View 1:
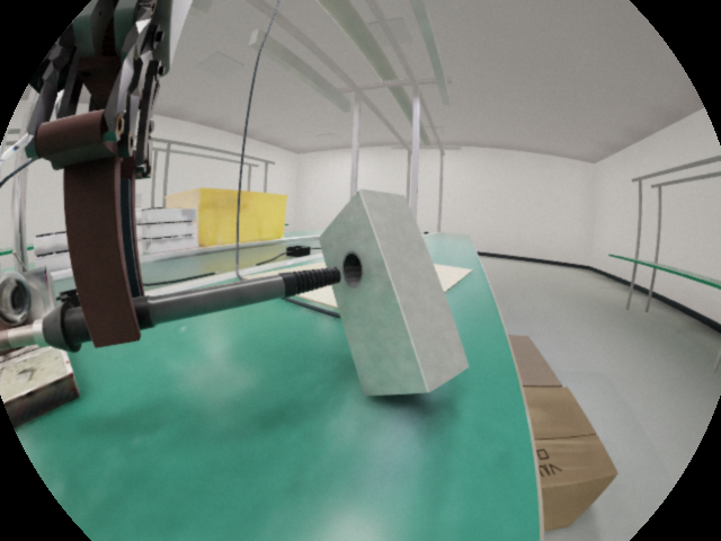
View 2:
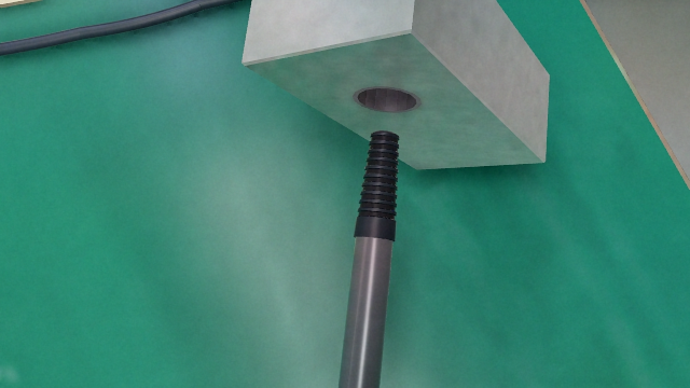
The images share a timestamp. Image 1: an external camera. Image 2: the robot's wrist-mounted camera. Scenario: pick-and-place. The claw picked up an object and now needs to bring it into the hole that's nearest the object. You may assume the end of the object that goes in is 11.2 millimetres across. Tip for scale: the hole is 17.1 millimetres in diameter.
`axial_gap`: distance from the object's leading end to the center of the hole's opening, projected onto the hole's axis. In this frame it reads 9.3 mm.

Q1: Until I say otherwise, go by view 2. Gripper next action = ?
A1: Tilt the object's tail end 5° nearer to the camera, pivoting on its leading end. Then push it straight in.

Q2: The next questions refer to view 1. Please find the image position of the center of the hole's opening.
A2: (352, 269)

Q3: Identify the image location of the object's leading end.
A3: (337, 274)

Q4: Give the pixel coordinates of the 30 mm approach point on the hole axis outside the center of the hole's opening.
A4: (300, 274)

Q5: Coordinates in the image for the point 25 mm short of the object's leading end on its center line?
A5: (292, 283)

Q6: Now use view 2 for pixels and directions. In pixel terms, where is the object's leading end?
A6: (385, 133)

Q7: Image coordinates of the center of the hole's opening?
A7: (386, 100)

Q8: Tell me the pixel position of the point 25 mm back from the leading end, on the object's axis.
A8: (376, 218)

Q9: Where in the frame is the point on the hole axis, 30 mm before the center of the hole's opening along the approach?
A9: (376, 200)

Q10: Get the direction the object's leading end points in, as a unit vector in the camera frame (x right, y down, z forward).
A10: [0.11, -0.98, 0.14]

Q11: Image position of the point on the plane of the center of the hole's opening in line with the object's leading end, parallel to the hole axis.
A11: (388, 102)

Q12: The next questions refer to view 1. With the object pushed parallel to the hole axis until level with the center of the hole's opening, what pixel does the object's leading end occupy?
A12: (352, 273)

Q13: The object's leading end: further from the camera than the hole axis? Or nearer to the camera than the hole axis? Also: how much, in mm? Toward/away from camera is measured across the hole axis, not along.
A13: 0.1 mm nearer

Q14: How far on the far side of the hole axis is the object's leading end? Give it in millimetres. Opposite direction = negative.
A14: -0.1
